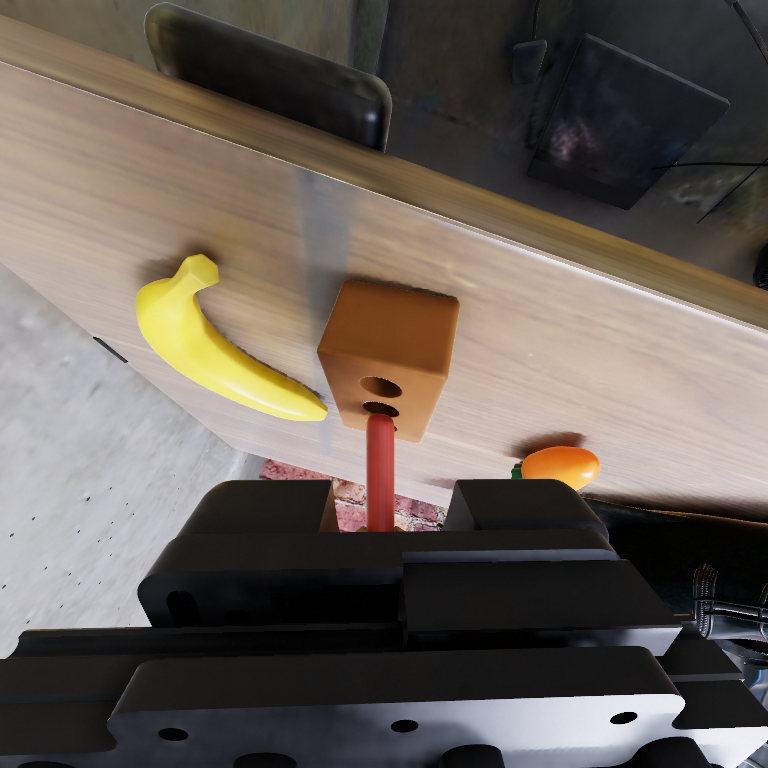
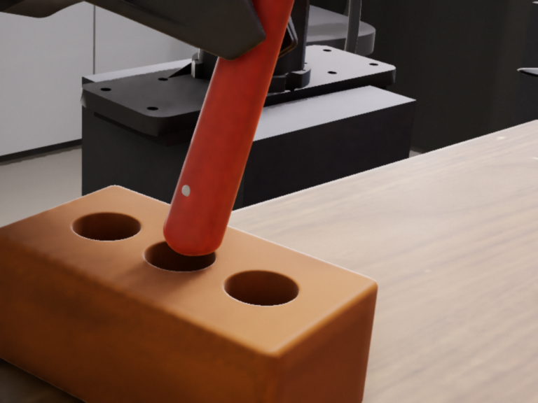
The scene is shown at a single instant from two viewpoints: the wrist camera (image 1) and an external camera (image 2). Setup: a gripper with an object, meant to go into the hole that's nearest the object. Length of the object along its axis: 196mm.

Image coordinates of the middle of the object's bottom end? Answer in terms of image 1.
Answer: (380, 414)

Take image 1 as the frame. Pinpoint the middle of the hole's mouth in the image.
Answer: (380, 409)

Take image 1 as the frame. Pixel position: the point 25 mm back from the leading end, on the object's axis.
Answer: (376, 461)

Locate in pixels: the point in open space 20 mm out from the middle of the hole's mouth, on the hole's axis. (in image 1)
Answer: (371, 445)

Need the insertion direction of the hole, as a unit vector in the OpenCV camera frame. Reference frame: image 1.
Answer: [0.23, -0.87, 0.43]

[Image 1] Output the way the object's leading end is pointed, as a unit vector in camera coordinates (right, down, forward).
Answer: [0.07, -0.94, 0.35]

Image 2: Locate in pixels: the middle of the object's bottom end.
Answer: (187, 251)

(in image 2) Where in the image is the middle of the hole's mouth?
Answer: (180, 255)

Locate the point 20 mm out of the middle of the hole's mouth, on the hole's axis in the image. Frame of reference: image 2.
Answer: (183, 189)

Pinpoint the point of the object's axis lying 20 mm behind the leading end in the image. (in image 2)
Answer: (203, 185)

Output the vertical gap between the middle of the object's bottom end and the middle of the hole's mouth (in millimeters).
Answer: 1.9

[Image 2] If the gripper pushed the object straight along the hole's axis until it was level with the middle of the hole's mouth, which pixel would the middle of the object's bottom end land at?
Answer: (186, 257)

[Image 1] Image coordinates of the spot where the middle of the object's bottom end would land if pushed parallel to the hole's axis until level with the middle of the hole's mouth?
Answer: (380, 411)

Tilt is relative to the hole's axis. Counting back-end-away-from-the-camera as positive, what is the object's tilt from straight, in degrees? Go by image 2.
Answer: 4.0 degrees

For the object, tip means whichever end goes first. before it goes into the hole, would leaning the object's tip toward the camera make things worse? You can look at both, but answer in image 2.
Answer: yes

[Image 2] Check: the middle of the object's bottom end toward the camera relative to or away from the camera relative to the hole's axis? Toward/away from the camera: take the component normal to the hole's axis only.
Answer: toward

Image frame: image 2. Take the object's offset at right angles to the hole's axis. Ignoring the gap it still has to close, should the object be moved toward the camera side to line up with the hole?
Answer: No

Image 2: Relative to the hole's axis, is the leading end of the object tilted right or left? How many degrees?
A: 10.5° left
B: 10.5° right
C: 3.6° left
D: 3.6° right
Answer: A

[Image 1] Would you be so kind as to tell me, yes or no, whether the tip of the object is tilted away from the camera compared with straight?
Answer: No

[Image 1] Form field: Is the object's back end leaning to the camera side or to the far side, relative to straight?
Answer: The back end leans 4.9° to the far side.
